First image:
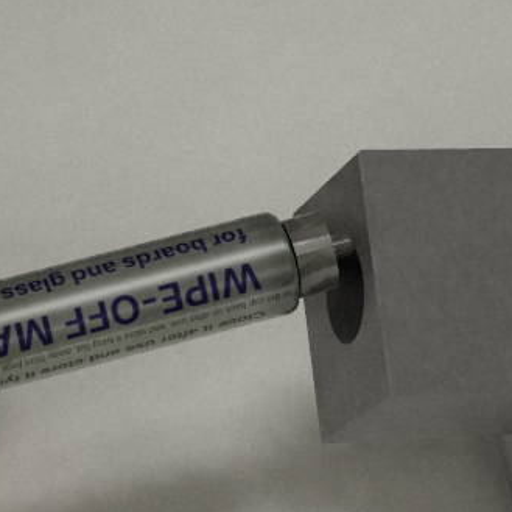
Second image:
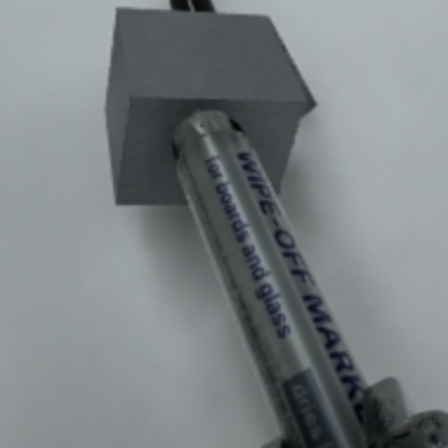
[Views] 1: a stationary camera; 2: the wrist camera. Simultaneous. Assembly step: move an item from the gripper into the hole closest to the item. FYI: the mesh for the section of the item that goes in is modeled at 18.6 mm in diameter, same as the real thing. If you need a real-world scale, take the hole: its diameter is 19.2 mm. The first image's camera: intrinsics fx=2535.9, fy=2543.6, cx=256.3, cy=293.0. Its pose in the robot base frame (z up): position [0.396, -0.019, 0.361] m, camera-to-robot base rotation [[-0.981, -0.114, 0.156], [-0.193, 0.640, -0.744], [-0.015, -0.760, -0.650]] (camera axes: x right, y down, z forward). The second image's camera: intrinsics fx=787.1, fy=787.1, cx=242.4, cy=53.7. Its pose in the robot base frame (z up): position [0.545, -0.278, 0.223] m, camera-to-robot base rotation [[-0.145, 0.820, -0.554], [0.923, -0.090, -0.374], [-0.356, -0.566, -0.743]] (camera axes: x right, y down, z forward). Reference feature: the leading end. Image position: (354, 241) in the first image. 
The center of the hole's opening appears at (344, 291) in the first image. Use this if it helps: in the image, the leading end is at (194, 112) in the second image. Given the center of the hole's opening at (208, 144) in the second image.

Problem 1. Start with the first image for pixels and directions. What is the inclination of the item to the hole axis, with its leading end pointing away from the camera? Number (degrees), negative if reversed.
-5

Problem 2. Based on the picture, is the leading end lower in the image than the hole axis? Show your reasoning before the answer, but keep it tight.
Leading end at (354, 241), hole at (344, 291)
Gap along the axis ≈ 1.5 mm
Pushed straight in, it lands at (362, 241)
Its miss has a component of 49.3 px up in the image
Scale that way ≈ 5.59 px/mm
Offset = 49.3 / 5.59 = 8.8 mm
So: No

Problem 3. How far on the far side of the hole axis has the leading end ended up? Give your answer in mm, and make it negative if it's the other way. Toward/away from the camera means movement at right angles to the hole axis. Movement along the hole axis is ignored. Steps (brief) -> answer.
The first image: leading end at (354, 241), hole at (344, 291)
The second image: leading end at (194, 112), hole at (208, 144)
Let g be the gap along the axis, d the offset away from the first image's camera, and s the offset downward in the first image
s ≈ -8.8 mm
In the first image it looks -2.1 mm out along the axis: 0.93 g + 0.36 d = -2.1
In the second image it looks -1.4 mm across the axis (right is positive): -0.6 d + 0.8 s = -1.4
Solving: g = 1.4 mm, d = -9.4 mm
So: -9.4

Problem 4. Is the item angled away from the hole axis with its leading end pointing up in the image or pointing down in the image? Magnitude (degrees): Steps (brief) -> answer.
Leading end at (354, 241)
50 mm back along its center line: (85, 311)
If it were straight, that would be at (82, 248)
The difference has a component of 63.7 px down in the image
At about 5.83 px/mm, that's 63.7 / 5.83 = 10.9 mm
Its rear end leans asin(10.9 / 50) = 13° that way, so its leading end points up in the image
So: 13° up
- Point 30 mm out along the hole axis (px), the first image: (186, 296)
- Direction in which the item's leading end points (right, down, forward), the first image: [0.94, -0.25, 0.23]
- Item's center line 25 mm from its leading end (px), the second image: (229, 191)
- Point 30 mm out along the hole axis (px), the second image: (231, 230)
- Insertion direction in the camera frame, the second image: [-0.21, -0.56, 0.80]
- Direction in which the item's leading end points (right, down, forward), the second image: [-0.35, -0.67, 0.65]
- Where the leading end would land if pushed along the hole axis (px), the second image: (193, 108)

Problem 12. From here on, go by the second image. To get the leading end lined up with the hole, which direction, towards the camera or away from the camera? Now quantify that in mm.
12.9 mm away

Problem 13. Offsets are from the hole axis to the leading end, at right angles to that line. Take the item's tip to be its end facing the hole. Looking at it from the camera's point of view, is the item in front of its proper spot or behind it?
front
